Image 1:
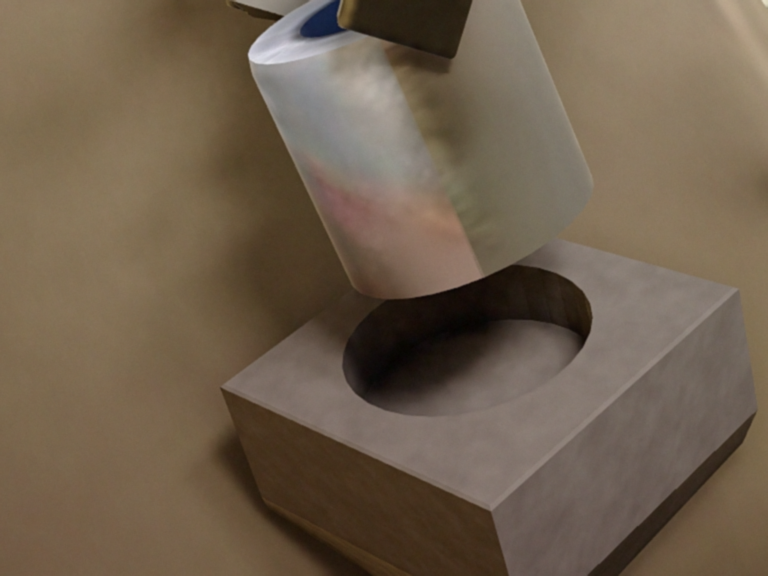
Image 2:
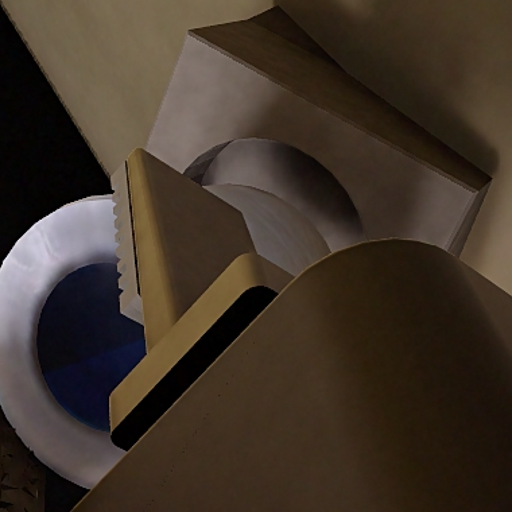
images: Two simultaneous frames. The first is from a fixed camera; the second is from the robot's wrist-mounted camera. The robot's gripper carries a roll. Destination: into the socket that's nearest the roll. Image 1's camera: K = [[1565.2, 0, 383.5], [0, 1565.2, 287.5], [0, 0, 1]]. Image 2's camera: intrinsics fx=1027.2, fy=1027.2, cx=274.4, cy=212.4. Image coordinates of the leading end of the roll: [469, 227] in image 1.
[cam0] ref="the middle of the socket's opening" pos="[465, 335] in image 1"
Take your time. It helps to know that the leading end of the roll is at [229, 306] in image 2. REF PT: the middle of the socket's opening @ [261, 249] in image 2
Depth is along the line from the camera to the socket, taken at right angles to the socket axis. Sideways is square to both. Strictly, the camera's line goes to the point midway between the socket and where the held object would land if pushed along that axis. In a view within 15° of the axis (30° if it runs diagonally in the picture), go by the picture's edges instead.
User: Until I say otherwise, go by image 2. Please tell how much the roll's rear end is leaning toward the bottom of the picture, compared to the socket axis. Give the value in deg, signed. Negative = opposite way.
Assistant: -7
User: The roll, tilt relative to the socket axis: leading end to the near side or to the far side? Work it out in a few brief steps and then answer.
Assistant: If it were straight, the roll would be seen about 34° from end-on
It's seen about 25° from end-on
Its rear end leans 34 - 25 = 9° to the near side, so its leading end points to the far side
Answer: Far side
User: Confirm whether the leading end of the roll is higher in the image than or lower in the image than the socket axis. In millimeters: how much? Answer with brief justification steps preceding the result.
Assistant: Leading end at [229, 306], socket at [261, 249]
Gap along the axis ≈ 25.9 mm
Pushed straight in, it lands at [277, 272]
Its miss has a component of 27.9 px toward the bottom of the picture
Scale that way ≈ 3.99 px/mm
Offset = 27.9 / 3.99 = 7.0 mm
Answer: Lower, 7.0 mm
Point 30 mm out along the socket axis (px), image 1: [434, 221]
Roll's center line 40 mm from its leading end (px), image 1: [395, 60]
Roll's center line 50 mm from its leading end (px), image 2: [118, 344]
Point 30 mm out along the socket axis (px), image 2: [204, 285]
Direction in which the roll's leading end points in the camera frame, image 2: [0.37, -0.06, 0.93]
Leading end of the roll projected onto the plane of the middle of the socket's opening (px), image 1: [494, 325]
